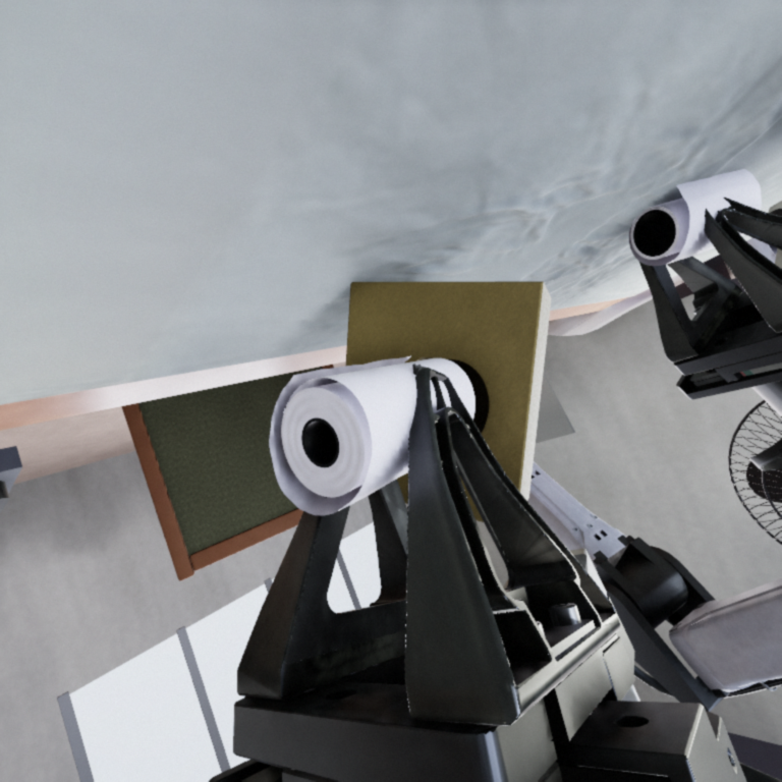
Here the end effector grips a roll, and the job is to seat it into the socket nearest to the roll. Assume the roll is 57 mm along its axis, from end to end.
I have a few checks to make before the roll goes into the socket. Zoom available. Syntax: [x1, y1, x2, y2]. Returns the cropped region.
[250, 260, 540, 550]
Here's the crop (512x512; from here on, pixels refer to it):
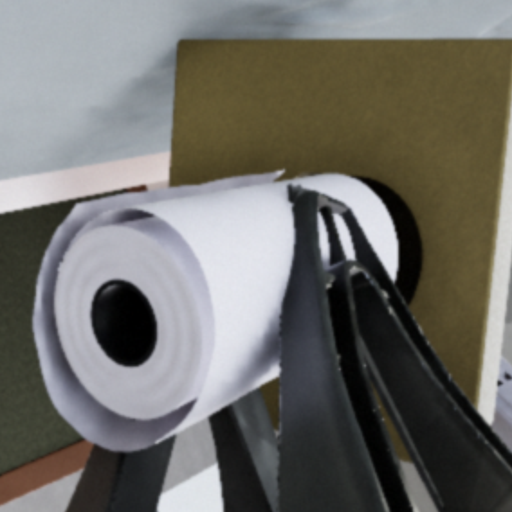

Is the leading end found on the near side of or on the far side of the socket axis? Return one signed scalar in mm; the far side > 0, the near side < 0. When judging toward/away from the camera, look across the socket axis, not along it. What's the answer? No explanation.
+0.4

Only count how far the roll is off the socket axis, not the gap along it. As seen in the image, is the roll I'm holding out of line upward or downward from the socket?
upward

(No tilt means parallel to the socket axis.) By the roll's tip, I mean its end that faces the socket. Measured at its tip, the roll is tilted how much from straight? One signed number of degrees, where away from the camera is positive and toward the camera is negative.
-10°

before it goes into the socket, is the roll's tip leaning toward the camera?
yes

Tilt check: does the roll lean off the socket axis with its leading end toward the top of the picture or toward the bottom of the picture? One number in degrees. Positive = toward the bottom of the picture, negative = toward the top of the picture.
-1

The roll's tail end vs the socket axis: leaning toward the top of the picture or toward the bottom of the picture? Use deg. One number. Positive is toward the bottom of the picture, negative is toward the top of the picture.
+1

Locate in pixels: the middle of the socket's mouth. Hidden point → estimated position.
(330, 265)

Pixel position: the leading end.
(313, 260)

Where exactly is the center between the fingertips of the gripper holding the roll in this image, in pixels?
(248, 239)

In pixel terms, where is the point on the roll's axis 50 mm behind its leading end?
(146, 319)

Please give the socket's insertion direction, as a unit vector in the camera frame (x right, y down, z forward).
[0.42, -0.06, 0.90]

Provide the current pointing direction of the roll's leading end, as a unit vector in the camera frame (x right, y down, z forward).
[0.55, -0.14, 0.82]

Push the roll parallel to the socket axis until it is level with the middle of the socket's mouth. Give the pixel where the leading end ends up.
(325, 256)

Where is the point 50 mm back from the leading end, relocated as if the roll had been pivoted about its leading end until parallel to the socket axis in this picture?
(190, 296)

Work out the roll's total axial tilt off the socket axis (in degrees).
10°
